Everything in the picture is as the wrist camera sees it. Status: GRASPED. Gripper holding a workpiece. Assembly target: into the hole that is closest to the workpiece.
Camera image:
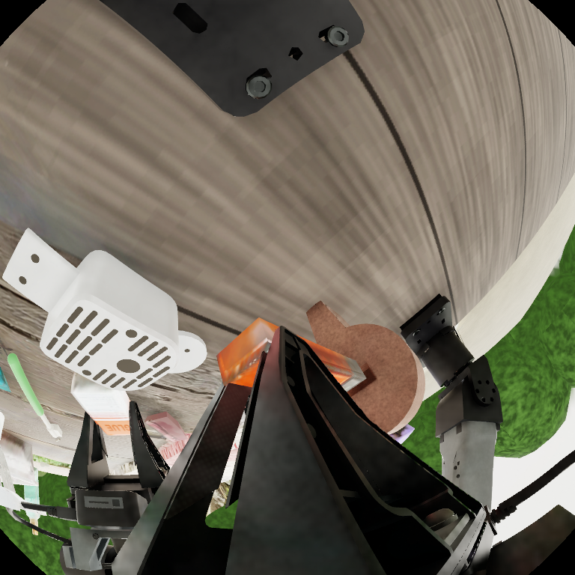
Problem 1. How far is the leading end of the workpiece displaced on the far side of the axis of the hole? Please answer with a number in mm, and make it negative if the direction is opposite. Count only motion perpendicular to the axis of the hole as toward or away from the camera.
-2

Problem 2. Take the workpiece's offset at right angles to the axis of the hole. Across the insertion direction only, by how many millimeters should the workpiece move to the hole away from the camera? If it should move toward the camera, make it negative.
+2 mm

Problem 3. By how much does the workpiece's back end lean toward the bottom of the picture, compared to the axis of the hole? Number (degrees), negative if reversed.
1
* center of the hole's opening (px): [356, 381]
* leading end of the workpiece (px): [345, 380]
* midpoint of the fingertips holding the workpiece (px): [270, 361]
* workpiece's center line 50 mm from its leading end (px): [291, 367]
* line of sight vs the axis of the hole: 23°
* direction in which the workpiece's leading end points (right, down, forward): [0.60, 0.40, 0.70]
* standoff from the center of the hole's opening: 20 mm
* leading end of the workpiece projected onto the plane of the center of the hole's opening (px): [358, 384]
